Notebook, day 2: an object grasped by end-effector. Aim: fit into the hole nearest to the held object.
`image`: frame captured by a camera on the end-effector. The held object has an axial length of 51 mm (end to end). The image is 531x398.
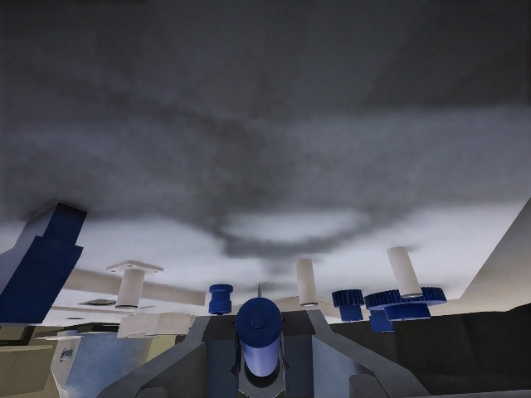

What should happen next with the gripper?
Tilt the object's tail end 13° toward the bottom of the picture, pivoting on its leading end. Move the object 4 mm toward the bottom of the picture. Then guide it straight in.
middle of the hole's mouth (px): (262, 365)
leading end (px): (262, 356)
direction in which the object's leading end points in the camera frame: [0.01, 0.70, 0.71]
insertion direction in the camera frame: [-0.01, 0.52, 0.85]
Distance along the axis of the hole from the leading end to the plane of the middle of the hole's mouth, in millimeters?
Unclear when looking along the axis: roughly 4 to 20 mm. A look from the side would settle it.
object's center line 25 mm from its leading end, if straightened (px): (262, 360)
